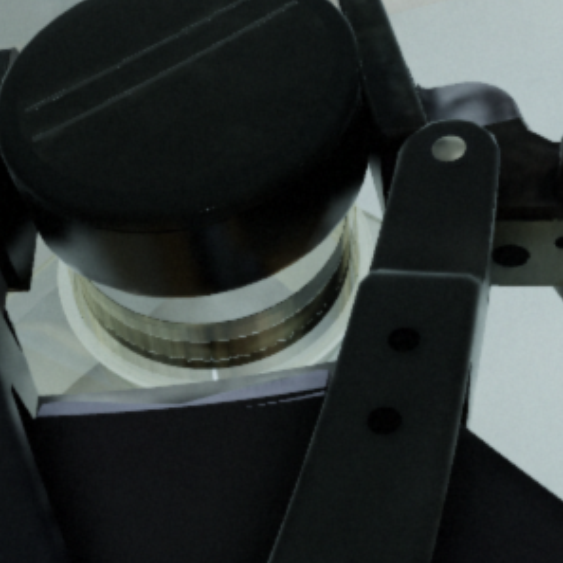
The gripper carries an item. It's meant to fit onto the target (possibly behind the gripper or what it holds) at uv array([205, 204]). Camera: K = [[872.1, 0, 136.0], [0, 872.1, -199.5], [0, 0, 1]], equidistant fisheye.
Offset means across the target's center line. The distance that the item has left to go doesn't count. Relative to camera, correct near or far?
Near

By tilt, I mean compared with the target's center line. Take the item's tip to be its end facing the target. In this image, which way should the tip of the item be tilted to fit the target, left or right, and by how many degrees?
Left, 4 degrees

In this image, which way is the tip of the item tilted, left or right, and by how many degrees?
Right, 4 degrees

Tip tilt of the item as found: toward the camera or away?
As found, the tip is tilted 3° toward the camera.

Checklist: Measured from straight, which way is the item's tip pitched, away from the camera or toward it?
The tip is pitched 3° toward the camera.
